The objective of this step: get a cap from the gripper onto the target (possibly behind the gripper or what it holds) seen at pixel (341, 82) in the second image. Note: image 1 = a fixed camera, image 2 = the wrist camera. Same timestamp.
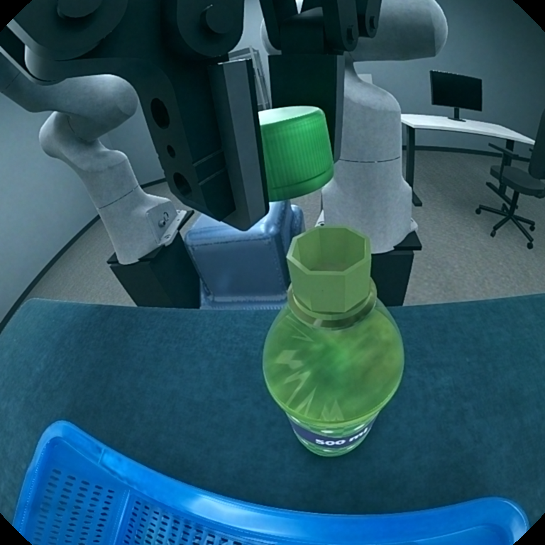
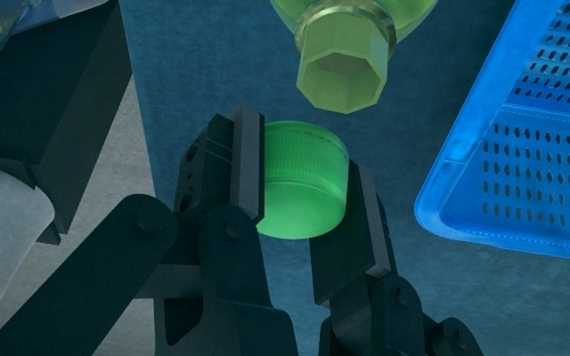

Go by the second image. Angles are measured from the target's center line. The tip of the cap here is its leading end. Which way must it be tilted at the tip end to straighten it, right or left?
right
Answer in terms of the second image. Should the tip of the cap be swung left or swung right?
It should be swung right.
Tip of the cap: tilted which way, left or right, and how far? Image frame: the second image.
3.5° to the left
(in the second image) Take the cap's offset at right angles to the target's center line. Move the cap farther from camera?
No
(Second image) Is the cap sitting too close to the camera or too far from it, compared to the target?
Too far
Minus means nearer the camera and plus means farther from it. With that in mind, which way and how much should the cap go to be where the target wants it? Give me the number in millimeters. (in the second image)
-12 mm
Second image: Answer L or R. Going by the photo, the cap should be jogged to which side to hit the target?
R
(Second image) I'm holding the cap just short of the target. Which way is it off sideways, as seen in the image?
Left.
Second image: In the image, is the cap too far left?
Yes
